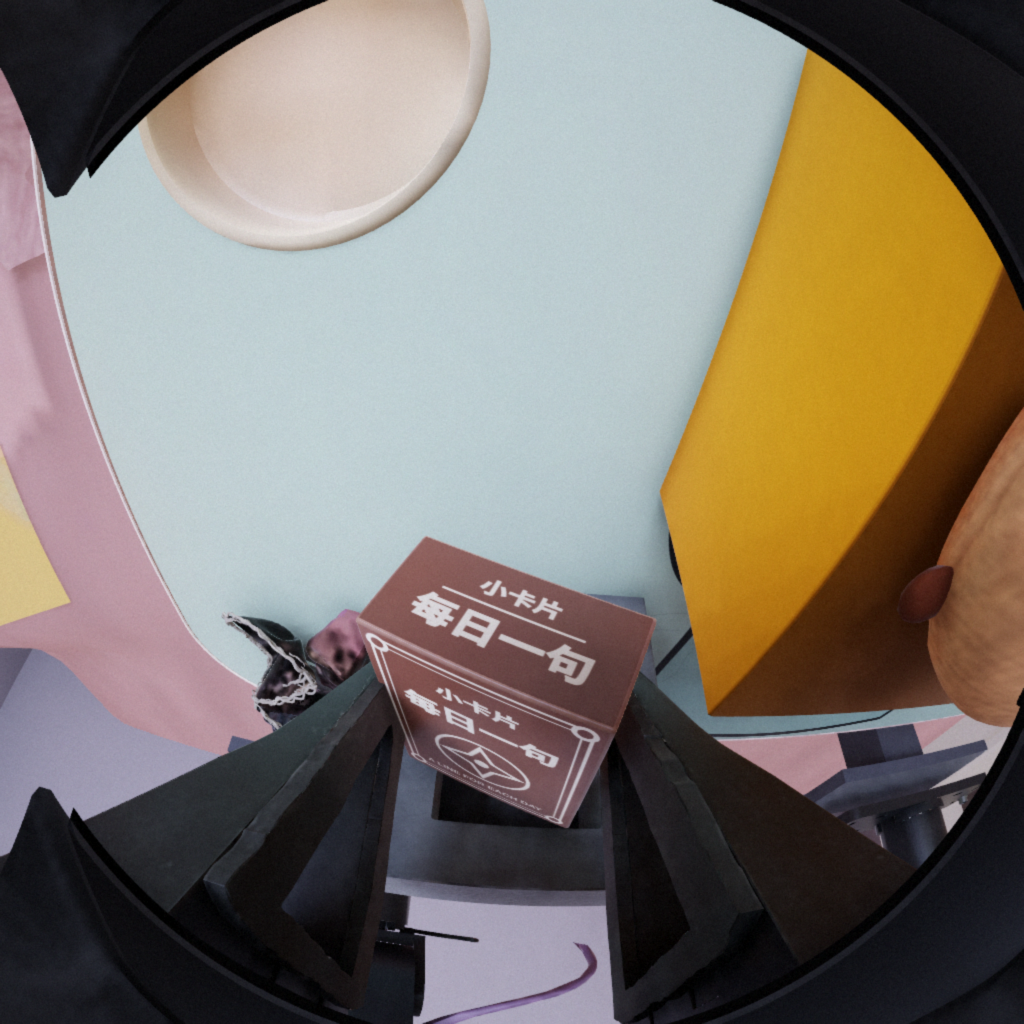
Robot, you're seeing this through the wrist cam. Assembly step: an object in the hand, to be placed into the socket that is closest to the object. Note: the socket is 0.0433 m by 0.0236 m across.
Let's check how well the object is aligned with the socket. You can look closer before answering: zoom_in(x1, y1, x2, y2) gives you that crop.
zoom_in(300, 540, 670, 910)
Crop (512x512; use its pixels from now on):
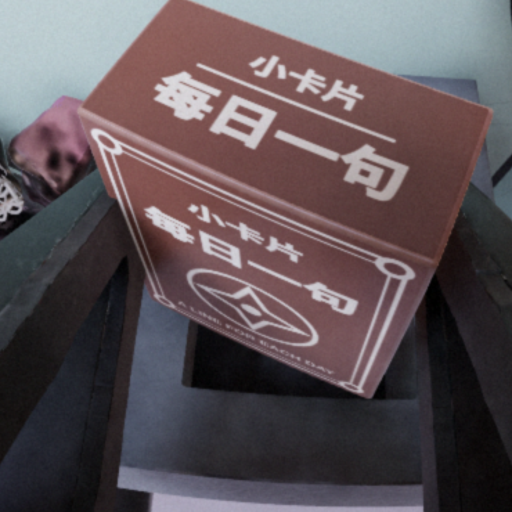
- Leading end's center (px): x=282, y=301
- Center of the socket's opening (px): x=302, y=338
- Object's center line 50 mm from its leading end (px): x=285, y=138
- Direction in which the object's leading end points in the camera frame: [-0.02, 0.74, 0.67]
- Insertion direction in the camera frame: [-0.09, 0.75, 0.66]
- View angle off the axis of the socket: 19 degrees
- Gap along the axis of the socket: 19.3 mm
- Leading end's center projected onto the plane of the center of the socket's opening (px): x=275, y=337
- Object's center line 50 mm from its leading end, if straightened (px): x=318, y=134

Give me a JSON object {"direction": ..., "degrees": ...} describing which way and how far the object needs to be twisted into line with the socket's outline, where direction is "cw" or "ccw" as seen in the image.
{"direction": "ccw", "degrees": 23}

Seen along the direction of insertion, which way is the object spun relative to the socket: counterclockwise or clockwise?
It's spun clockwise.

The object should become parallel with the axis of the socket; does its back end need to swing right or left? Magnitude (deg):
Right, 4 degrees

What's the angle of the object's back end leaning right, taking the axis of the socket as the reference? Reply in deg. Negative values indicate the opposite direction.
-4

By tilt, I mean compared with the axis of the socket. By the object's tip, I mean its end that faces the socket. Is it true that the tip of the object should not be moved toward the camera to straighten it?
No

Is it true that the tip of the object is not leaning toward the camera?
Yes

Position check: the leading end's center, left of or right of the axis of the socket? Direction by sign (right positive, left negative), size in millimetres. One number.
-5.1

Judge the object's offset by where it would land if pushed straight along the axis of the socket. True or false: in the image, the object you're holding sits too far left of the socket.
True

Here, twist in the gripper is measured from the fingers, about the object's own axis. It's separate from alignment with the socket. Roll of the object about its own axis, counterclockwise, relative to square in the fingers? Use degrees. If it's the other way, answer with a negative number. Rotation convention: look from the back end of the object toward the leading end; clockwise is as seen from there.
-24
